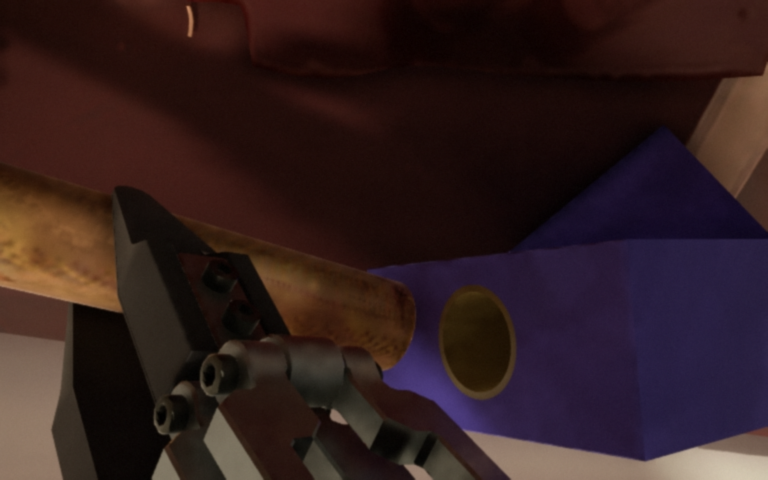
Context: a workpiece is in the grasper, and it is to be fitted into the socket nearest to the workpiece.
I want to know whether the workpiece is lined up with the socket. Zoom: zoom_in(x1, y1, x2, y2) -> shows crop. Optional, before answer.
zoom_in(200, 60, 620, 480)
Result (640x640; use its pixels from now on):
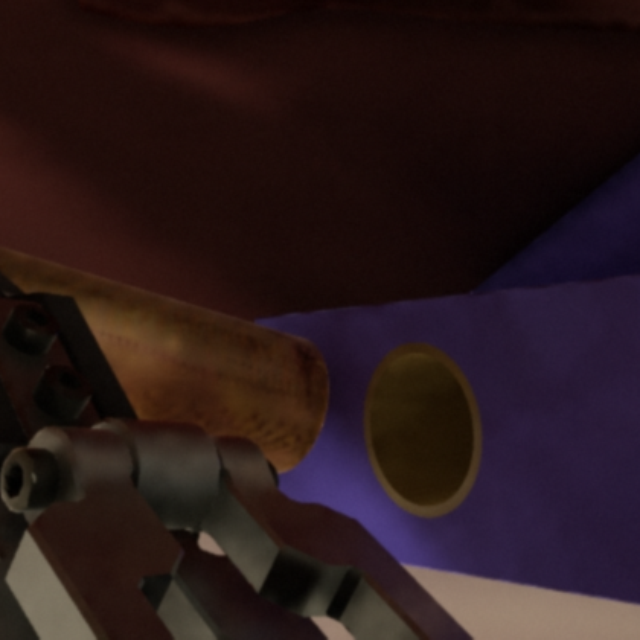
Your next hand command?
Tilt the workpiece's back end 16 deg toward the bottom of the picture, pivoting on its leading end. Shift the workpiece 5.9 mm toward the bottom of the picture and 17.5 mm toward the viewer. Then push it straight in.
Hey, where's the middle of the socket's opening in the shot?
(419, 429)
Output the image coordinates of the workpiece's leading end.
(290, 405)
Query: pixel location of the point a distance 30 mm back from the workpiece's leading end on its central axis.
(136, 365)
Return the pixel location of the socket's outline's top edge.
(410, 353)
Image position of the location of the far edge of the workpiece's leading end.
(253, 410)
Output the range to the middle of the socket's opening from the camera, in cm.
18.8 cm
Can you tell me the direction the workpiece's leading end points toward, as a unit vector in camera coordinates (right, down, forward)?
[0.81, 0.27, 0.51]
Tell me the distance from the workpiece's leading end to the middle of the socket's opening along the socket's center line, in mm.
12.7 mm
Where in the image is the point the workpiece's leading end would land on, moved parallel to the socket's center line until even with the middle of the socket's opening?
(348, 400)
